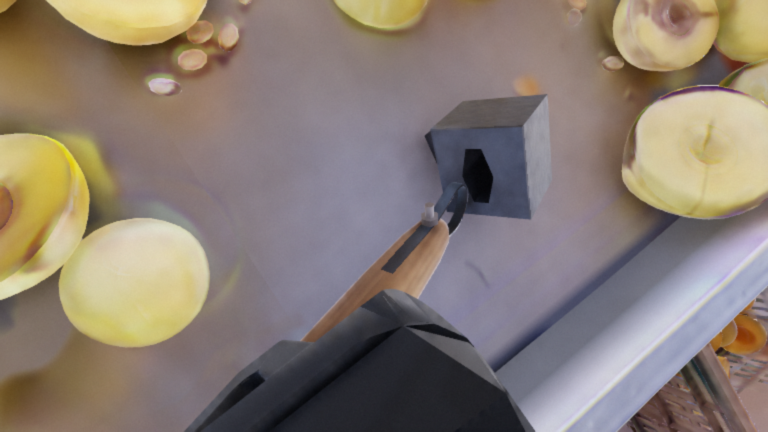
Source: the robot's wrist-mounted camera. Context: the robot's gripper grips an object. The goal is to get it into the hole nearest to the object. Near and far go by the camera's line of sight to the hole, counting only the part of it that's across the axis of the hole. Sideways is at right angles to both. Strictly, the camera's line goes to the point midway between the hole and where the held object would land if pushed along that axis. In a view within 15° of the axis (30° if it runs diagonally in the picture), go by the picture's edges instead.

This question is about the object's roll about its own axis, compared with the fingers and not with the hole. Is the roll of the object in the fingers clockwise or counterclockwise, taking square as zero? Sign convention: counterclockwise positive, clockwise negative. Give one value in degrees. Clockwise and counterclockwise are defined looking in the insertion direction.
-35

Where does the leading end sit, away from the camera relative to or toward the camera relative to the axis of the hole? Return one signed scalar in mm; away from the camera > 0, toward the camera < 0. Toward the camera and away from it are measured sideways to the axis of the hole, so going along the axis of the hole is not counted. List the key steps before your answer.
Leading end at (463, 193), hole at (477, 176)
Gap along the axis ≈ 2.9 mm
Pushed straight in, it lands at (466, 190)
Its miss has a component of 17.5 px away from the camera
Scale that way ≈ 2.06 px/mm
Offset = 17.5 / 2.06 = 8.5 mm
=> 8.5

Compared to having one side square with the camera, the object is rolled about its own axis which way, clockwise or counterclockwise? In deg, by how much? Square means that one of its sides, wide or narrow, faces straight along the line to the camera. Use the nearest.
29 degrees counterclockwise
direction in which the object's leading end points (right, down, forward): [0.52, -0.53, 0.66]
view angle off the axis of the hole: 36 degrees
